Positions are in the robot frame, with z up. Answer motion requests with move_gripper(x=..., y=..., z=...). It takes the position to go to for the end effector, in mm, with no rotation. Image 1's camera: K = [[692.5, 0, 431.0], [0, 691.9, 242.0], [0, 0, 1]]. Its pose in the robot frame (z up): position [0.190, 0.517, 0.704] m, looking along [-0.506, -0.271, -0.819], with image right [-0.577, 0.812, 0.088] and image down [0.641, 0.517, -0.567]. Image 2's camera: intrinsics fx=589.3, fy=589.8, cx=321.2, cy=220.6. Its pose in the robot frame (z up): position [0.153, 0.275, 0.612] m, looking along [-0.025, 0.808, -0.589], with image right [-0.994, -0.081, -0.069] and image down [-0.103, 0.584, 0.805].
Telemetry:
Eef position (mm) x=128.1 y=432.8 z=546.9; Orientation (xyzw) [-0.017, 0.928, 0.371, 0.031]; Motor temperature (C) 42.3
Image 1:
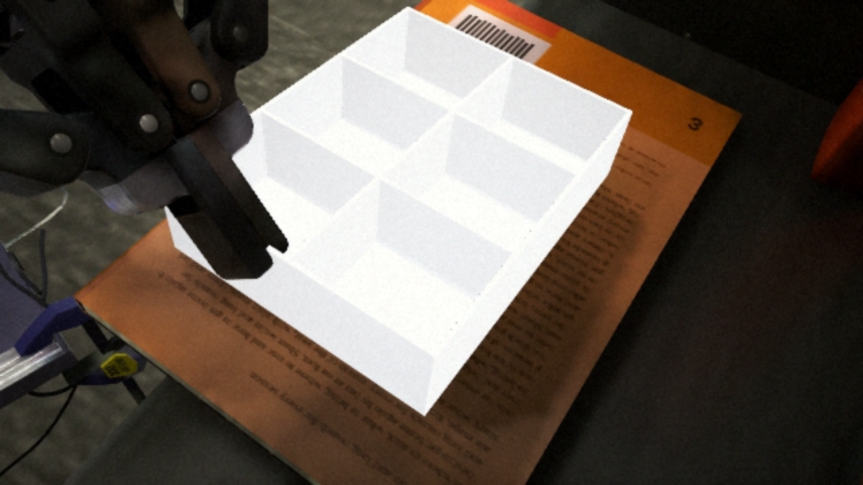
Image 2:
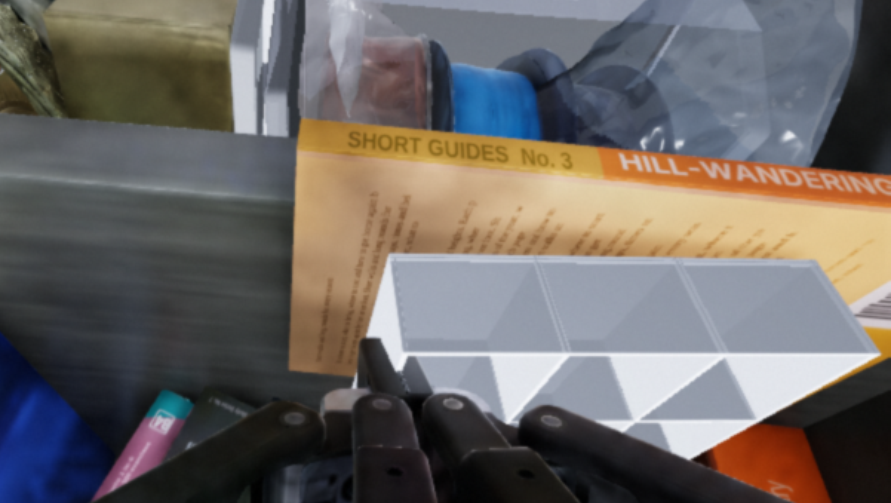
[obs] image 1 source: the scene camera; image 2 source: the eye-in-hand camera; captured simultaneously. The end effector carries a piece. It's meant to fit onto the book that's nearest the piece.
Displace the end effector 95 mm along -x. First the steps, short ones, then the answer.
Now at x=128.1 y=432.8 z=546.9
Move by x=-95.0 y=0.0 z=0.0
x: 128.1 - 95.0 = 33.1
y: 432.8 + 0.0 = 432.8
z: 546.9 + 0.0 = 546.9
Answer: move_gripper(x=33.1, y=432.8, z=546.9)
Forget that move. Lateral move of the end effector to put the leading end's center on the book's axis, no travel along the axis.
move_gripper(x=105.5, y=436.7, z=546.9)
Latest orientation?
[-0.017, 0.928, 0.371, 0.031]
